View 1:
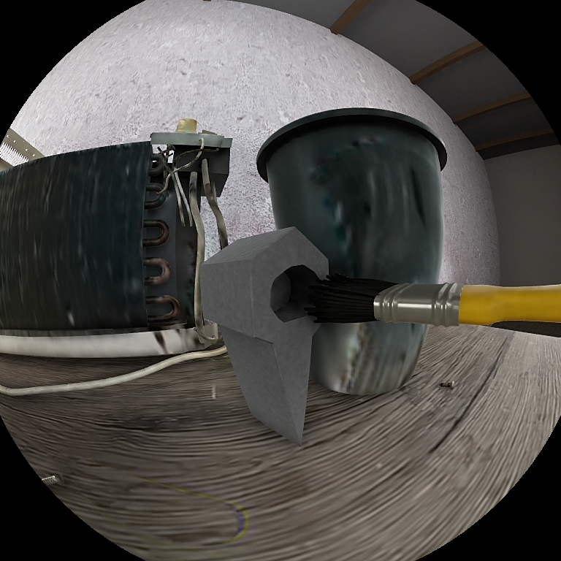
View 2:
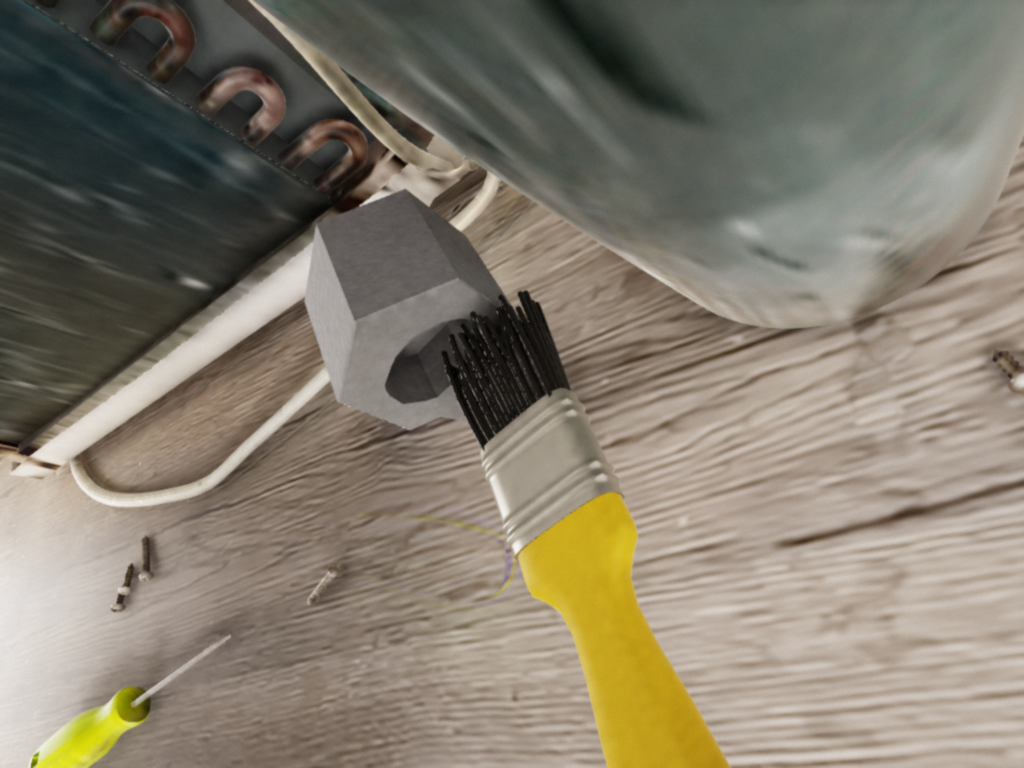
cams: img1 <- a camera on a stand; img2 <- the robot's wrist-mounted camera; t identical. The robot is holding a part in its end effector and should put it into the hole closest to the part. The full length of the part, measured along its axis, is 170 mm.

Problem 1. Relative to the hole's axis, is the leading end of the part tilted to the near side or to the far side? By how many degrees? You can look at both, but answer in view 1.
6° to the far side
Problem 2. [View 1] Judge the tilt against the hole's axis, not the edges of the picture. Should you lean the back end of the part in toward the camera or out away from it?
away
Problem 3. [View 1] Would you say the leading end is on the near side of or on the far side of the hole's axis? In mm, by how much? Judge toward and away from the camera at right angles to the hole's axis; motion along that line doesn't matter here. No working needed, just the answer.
16.3 mm to the far side
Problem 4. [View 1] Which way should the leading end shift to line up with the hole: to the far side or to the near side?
near side
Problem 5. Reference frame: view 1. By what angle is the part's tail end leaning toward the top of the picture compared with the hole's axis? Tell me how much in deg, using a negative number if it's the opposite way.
1
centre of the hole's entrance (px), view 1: (298, 291)
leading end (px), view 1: (324, 297)
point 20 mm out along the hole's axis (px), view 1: (343, 294)
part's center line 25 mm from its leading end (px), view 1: (375, 299)
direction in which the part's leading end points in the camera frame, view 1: [-0.61, 0.02, 0.79]
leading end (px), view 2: (488, 330)
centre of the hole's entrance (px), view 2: (432, 362)
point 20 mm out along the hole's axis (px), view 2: (459, 418)
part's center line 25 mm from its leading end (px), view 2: (518, 405)
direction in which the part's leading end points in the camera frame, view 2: [-0.30, -0.73, 0.61]
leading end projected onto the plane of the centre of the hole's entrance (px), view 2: (486, 326)
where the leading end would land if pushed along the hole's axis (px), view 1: (322, 297)
